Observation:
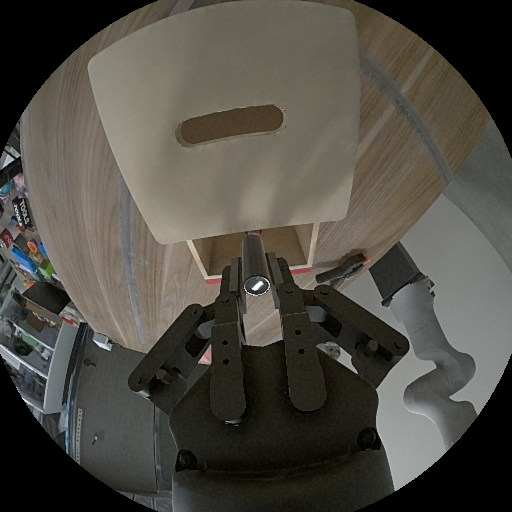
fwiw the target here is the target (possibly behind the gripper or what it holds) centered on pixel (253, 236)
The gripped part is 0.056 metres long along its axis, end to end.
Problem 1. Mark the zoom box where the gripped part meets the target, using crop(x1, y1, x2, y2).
crop(200, 210, 300, 310)
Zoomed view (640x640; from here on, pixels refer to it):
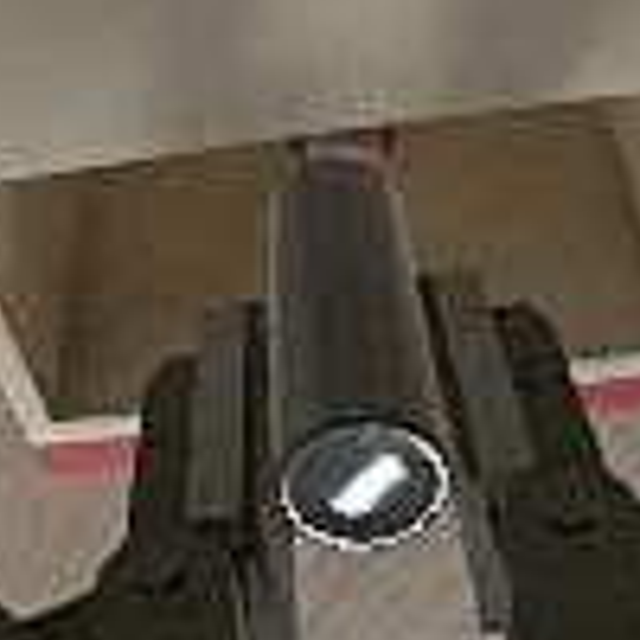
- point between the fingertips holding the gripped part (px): (353, 386)
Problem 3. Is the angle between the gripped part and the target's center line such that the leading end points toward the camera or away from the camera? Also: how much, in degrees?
away, 14 degrees
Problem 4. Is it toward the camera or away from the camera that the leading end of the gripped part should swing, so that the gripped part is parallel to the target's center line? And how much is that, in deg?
toward, 14 degrees
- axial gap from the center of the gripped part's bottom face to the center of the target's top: 1.3 cm
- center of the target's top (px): (345, 167)
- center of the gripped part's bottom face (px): (334, 214)
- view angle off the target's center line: 41 degrees
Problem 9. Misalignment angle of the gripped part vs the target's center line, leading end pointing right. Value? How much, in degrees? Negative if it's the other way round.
-1
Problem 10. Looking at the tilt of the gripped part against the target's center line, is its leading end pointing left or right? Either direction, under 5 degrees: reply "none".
none
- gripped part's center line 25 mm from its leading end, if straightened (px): (345, 351)
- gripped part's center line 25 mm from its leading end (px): (345, 315)
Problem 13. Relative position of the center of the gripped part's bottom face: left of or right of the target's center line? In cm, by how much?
left, 0.2 cm
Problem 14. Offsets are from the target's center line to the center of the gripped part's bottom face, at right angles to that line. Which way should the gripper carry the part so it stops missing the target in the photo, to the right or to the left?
It should carry it to the right.
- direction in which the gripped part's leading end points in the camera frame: [-0.07, -0.54, 0.84]
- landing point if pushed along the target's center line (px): (330, 156)
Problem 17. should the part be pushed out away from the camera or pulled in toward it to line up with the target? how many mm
pushed out away from the camera, 2 mm
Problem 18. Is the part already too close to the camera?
Yes
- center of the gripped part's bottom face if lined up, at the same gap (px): (350, 225)
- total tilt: 14 degrees
